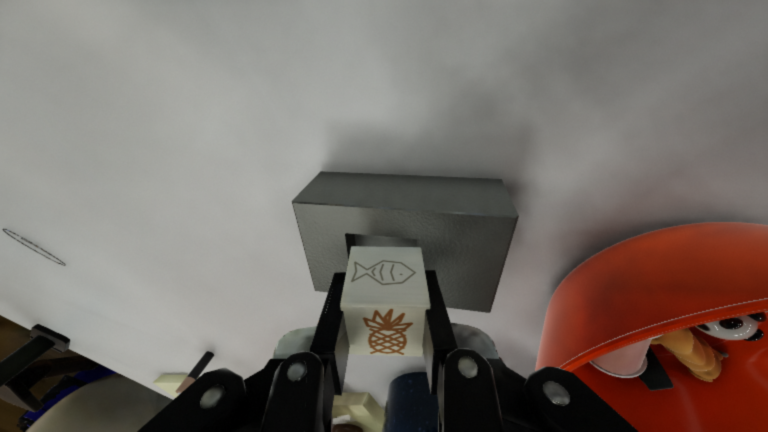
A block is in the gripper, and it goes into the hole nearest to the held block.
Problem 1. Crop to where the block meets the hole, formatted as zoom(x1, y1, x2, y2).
zoom(280, 200, 480, 400)
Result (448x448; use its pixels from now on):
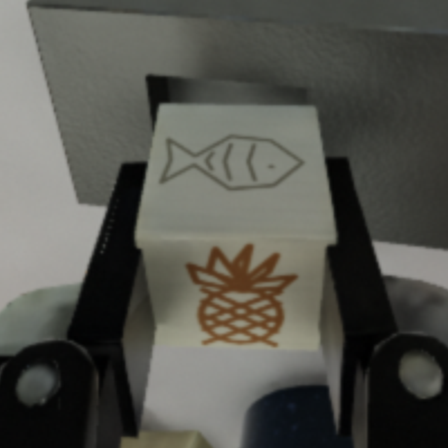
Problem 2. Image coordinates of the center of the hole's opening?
[227, 142]
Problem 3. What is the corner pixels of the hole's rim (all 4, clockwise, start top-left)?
[144, 74], [307, 87], [302, 204], [160, 187]
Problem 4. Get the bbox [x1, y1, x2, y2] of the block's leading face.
[157, 101, 317, 211]
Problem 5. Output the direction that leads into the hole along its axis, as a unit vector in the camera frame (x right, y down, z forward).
[0.18, -0.54, 0.82]
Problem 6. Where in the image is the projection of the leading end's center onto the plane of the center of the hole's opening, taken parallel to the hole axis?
[244, 129]
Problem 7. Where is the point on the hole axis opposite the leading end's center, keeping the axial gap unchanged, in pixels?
[219, 173]
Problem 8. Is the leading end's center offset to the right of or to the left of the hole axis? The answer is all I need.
right
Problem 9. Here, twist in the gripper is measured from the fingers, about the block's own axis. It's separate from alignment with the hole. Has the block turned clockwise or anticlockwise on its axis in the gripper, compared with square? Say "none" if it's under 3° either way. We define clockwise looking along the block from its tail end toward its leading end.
none
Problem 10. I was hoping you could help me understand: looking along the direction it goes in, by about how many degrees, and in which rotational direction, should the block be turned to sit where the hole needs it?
2° counterclockwise
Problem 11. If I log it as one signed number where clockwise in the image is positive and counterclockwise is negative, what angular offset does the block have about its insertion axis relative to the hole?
2°
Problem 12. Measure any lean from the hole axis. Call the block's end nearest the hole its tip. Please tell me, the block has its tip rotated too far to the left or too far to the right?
Too far to the left.
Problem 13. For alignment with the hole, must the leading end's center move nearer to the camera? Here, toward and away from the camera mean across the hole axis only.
no
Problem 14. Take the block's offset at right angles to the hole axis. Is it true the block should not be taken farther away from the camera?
No
